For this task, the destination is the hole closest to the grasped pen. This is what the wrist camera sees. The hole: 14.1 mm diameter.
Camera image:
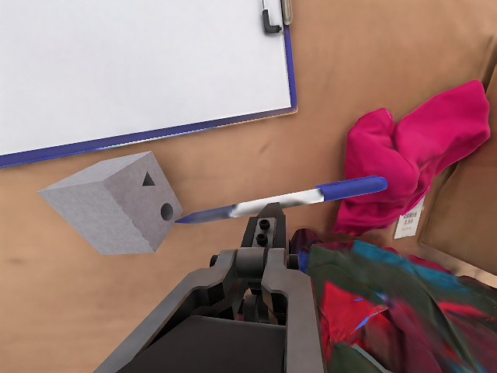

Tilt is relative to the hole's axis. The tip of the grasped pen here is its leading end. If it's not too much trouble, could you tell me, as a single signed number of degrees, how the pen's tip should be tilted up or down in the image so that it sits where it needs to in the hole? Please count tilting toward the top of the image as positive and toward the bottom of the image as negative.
+5°
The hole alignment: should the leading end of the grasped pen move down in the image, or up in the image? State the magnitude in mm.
Up, 8.4 mm
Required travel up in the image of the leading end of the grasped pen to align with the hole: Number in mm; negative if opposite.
8.4
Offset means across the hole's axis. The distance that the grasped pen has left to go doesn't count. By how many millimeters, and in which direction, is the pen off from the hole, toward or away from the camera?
2.2 mm away from the camera
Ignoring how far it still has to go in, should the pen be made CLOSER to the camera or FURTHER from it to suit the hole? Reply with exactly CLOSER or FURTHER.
CLOSER
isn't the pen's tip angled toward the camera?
yes
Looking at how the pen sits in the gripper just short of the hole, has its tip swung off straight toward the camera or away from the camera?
Its tip has swung 7° toward the camera.
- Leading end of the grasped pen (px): [175, 222]
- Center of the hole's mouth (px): [167, 212]
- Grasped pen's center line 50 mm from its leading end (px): [236, 210]
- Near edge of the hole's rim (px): [160, 212]
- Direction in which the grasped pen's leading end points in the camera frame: [-0.98, 0.19, 0.08]
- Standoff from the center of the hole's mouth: 5.1 mm
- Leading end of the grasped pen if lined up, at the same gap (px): [172, 211]
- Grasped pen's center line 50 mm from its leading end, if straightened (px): [235, 216]
